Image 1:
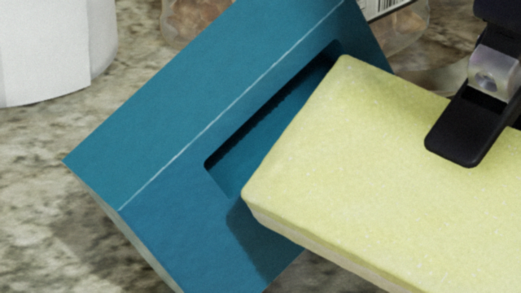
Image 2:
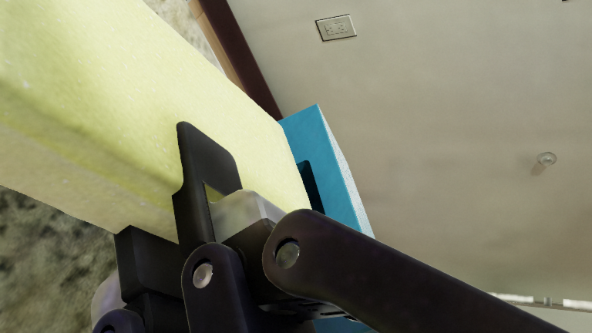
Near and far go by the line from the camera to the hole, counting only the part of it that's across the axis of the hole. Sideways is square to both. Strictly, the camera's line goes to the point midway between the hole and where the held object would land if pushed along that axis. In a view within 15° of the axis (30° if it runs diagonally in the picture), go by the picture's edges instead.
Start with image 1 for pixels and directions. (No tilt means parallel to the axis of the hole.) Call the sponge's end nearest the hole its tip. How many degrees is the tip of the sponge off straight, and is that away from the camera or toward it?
13°, toward the camera

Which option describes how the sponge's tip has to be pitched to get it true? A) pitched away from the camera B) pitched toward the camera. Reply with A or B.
A

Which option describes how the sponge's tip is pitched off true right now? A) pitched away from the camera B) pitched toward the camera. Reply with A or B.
B

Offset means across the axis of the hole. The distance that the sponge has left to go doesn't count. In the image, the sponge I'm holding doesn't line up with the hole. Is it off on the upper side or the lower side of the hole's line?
lower

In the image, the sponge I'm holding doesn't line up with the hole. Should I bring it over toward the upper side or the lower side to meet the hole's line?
upper

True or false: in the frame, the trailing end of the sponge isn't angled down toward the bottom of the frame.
True
